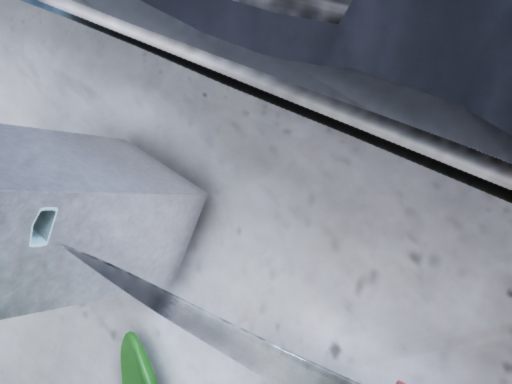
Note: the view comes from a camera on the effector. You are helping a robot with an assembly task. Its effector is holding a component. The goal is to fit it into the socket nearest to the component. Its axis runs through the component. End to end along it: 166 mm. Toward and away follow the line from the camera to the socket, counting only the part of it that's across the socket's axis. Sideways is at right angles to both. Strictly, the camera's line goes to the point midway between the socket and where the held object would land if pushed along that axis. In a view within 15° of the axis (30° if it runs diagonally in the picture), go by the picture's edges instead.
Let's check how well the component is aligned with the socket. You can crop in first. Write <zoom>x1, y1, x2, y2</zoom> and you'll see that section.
<zoom>0, 180, 190, 370</zoom>
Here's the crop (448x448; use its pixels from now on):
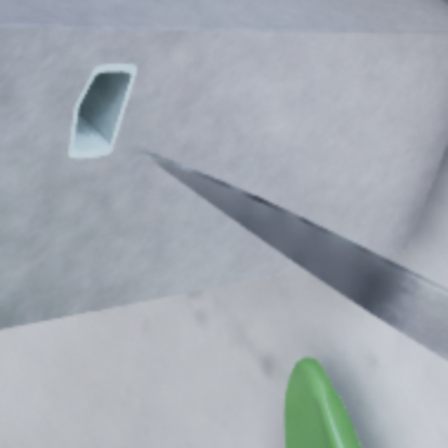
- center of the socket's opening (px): (99, 111)
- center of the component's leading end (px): (141, 150)
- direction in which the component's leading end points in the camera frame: [-0.88, -0.42, 0.22]
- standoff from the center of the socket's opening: 7.6 mm
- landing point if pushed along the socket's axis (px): (101, 112)
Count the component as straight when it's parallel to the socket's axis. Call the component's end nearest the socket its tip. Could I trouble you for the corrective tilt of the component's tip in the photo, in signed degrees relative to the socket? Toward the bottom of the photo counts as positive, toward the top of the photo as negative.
-12°
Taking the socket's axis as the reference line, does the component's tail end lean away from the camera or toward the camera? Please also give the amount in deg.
away, 15°
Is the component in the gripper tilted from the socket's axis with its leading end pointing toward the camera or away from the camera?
toward
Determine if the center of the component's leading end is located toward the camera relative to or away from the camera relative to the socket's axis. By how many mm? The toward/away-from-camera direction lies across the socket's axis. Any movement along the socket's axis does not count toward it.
away, 0.3 mm
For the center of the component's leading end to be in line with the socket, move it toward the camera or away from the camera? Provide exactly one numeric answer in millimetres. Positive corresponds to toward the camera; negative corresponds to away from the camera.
0.3
